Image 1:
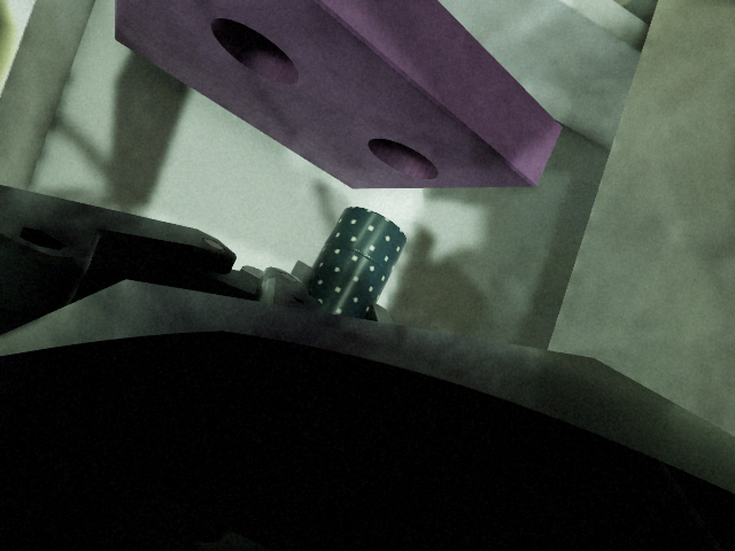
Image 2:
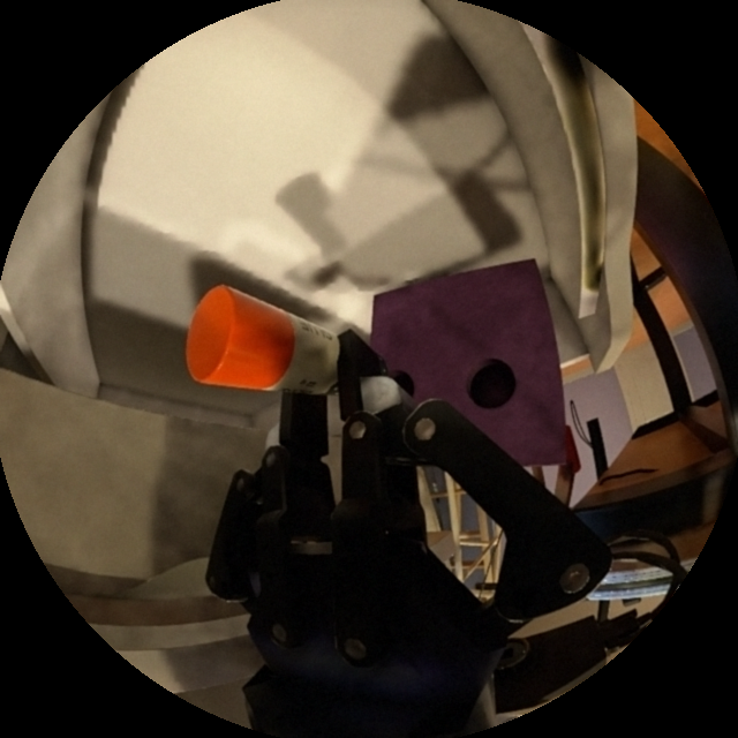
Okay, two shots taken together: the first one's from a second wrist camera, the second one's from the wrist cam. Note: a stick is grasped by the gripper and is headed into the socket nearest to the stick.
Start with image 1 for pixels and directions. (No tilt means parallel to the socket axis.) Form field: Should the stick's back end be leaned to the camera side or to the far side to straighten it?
The back end should be leaned 11.4° to the far side.
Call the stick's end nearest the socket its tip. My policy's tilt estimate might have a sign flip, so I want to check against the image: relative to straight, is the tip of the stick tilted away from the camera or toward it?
The tip is tilted away from the camera.
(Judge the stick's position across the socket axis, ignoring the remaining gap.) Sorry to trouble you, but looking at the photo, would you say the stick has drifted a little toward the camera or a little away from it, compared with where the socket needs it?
away
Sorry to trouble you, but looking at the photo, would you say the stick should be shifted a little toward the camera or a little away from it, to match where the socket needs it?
toward
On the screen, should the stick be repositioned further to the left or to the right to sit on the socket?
It should be repositioned further to the left.
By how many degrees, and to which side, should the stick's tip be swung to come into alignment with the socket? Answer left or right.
2.1 degrees, left
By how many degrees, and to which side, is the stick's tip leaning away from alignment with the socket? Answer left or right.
2.1 degrees, right
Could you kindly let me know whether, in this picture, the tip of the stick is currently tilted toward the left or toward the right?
The tip is tilted toward the right.
